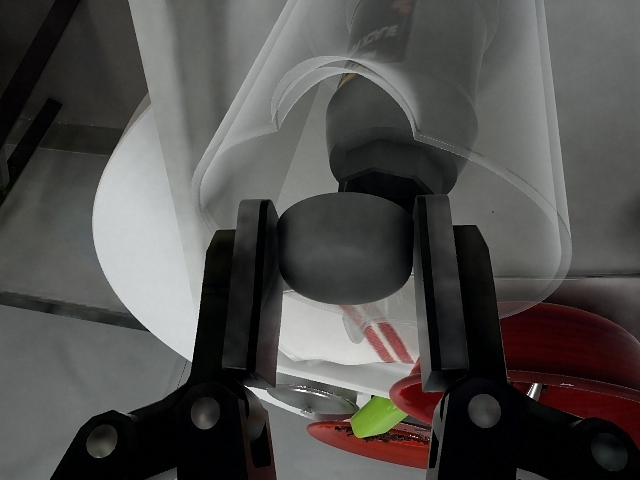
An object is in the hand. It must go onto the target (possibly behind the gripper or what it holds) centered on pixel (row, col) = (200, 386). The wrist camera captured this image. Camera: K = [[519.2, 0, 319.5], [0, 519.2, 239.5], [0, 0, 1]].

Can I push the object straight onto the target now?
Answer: No. Tilt the object's tail end 10.3° left and 2.5° away from the camera, pivoting on its leading end. Shift the object 7.7 mm right. Then slide it straight on.
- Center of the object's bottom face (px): (345, 233)
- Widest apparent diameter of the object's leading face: 139 px
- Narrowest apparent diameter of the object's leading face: 75 px
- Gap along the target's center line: 11.5 mm
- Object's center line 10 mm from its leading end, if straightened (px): (336, 273)
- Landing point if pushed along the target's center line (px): (354, 192)
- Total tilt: 10.6°
